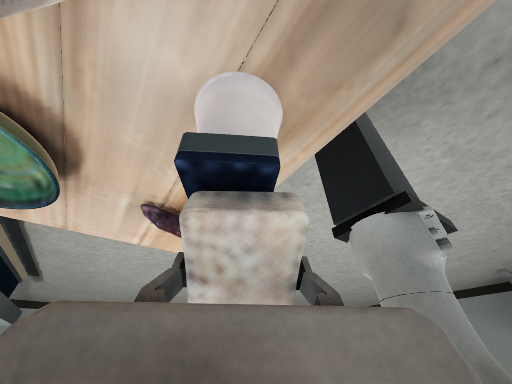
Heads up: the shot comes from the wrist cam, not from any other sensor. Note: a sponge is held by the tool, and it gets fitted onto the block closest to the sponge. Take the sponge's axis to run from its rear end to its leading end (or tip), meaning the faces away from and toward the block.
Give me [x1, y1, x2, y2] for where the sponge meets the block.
[120, 90, 350, 320]
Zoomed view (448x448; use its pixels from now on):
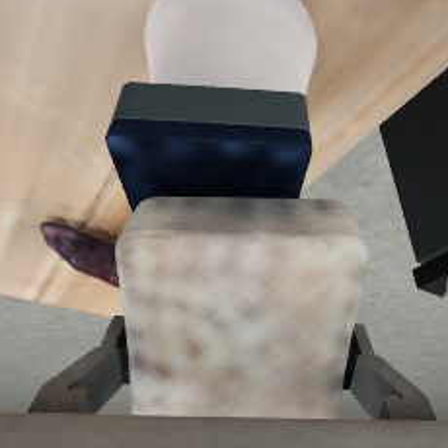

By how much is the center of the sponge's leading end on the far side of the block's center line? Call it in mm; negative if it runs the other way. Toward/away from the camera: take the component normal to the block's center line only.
10

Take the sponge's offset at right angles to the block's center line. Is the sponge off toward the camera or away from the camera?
away from the camera

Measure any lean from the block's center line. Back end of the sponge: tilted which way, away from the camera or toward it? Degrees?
Toward the camera, 27°

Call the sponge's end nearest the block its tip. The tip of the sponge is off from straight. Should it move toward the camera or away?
toward

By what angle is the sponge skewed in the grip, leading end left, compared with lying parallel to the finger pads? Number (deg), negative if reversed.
0

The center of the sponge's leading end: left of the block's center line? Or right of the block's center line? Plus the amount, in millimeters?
Right, 10 mm

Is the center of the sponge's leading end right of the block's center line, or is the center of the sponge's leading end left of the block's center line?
Right
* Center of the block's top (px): (217, 251)
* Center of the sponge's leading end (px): (238, 329)
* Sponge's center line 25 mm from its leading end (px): (237, 382)
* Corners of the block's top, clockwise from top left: (101, 136), (315, 144), (278, 312), (162, 310)
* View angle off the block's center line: 59°
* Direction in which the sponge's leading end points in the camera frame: [-0.04, -0.43, 0.90]
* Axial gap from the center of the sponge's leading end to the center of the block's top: 30 mm
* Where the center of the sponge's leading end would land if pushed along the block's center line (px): (240, 263)
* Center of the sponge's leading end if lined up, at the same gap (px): (212, 319)
